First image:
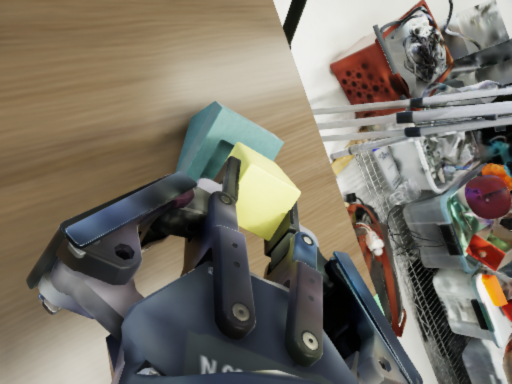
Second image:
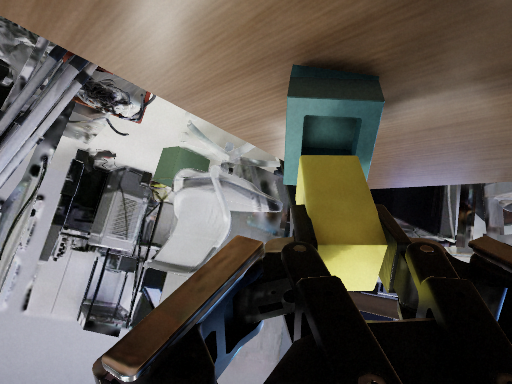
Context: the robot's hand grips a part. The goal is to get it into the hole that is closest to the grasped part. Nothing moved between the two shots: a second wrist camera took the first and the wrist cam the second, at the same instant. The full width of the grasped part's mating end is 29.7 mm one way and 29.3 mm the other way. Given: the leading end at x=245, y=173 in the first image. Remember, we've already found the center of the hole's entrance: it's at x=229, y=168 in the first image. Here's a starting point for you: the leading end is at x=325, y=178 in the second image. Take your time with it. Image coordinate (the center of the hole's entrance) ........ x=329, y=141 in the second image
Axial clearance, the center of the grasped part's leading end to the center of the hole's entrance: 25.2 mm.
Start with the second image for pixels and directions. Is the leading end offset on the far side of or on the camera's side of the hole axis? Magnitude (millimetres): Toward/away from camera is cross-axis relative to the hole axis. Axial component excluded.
6.8 mm to the far side

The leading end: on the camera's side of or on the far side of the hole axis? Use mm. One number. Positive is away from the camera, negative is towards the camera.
6.8

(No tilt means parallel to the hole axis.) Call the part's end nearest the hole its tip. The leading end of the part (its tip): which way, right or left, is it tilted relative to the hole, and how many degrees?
Left, 7°

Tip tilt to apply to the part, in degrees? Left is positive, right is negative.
-7°

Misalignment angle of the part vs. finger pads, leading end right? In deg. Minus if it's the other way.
-1

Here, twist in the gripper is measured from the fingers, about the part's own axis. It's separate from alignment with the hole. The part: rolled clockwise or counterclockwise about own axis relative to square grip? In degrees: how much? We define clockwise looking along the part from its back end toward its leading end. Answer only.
1° clockwise
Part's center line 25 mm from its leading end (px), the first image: x=250, y=184
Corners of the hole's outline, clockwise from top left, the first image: x=221, y=138, x=259, y=159, x=237, y=196, x=198, y=178
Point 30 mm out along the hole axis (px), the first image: x=238, y=184
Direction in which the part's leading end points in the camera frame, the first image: [-0.15, -0.30, 0.94]
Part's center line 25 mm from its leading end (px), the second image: x=332, y=211
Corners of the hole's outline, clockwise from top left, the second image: x=304, y=114, x=362, y=117, x=353, y=165, x=300, y=162
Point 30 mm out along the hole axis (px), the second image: x=330, y=173
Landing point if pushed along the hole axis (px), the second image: x=324, y=151
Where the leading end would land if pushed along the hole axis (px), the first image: x=237, y=161

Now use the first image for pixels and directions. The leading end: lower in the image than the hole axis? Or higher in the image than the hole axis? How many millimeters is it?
5.0 mm higher

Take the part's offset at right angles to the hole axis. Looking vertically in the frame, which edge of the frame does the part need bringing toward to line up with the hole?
The bottom edge
